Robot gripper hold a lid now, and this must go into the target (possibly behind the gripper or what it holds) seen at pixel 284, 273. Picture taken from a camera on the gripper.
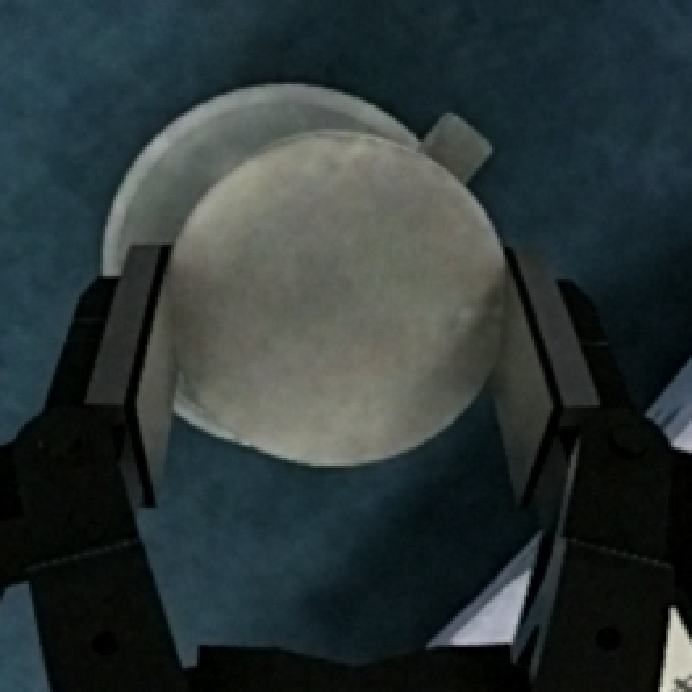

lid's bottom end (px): (333, 279)
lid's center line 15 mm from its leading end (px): (337, 304)

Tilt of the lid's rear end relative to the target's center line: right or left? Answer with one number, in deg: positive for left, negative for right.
-0.7

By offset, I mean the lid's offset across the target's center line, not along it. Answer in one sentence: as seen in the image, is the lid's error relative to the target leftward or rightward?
Its error is rightward.

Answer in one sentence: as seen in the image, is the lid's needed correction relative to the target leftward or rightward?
Its needed correction is leftward.

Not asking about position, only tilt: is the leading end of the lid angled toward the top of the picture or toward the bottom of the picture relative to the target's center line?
up
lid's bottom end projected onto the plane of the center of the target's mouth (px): (331, 268)

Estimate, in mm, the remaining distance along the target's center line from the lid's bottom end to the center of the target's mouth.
Unclear from nearly end-on: probably 12 to 29 mm. A side view would help.
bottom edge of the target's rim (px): (284, 438)

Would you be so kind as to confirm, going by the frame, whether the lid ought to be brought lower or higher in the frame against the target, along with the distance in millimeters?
Lower, 1 mm

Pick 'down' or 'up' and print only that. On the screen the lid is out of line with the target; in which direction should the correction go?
down
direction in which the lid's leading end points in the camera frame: [0.03, -0.29, 0.96]
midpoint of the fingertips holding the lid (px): (336, 302)
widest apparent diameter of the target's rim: 342 px
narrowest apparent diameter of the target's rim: 333 px
